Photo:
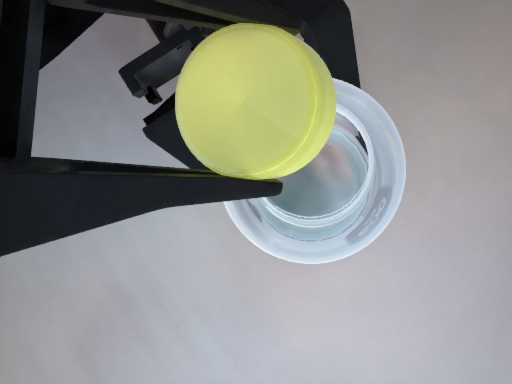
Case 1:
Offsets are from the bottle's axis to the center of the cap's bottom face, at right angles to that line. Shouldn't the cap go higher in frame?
No
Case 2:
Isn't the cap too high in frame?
Yes
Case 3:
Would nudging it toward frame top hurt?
Yes
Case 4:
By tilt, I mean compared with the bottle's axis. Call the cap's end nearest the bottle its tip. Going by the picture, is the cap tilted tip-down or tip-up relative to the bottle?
tip-up
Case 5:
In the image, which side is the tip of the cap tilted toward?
Right
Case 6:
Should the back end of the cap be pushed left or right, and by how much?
Right, 14°
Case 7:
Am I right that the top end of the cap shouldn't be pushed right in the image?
No
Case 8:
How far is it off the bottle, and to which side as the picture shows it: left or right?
13 mm to the left
